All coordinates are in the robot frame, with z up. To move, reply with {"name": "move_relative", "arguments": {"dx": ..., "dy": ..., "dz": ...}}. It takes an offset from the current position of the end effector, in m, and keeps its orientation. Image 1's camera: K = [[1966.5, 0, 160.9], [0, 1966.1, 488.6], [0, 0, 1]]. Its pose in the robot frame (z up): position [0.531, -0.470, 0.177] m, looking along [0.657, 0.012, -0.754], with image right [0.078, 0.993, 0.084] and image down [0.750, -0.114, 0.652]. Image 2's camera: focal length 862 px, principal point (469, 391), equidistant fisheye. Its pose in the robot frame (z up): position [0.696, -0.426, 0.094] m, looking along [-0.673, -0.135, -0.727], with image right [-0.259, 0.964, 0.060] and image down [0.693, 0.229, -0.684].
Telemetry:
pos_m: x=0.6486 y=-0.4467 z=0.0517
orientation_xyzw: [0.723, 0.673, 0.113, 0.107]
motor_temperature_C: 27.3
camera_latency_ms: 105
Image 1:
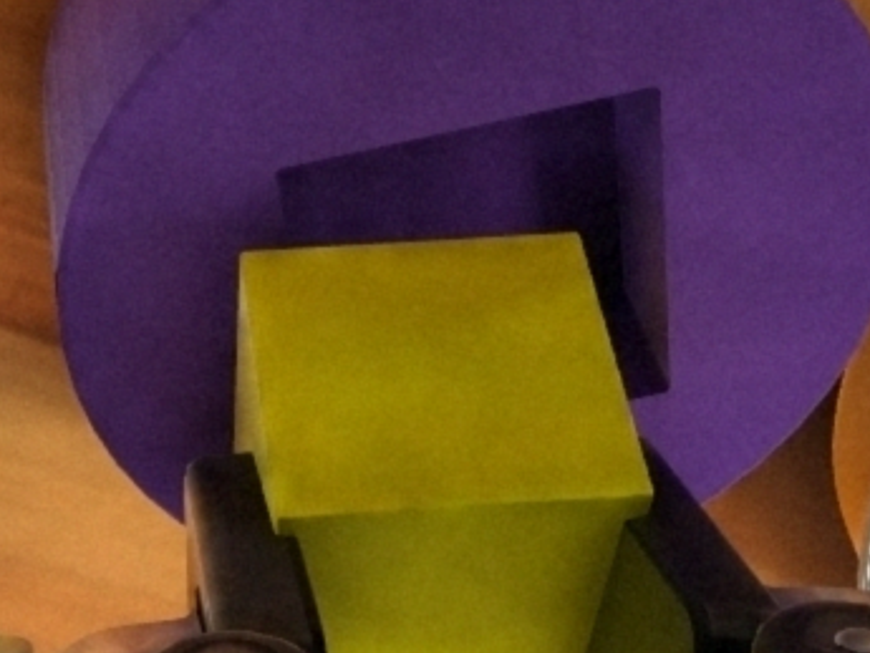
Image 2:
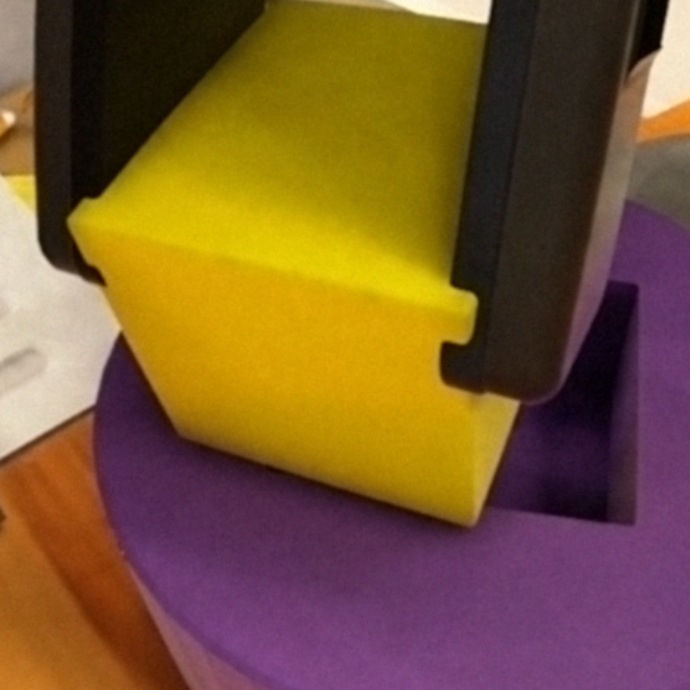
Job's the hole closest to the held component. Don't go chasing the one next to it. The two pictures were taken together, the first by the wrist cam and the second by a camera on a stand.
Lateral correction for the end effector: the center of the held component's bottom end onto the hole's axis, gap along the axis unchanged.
{"name": "move_relative", "arguments": {"dx": -0.0044, "dy": 0.0086, "dz": 0.0000}}
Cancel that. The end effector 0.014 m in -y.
{"name": "move_relative", "arguments": {"dx": 0.0000, "dy": -0.0140, "dz": 0.0000}}
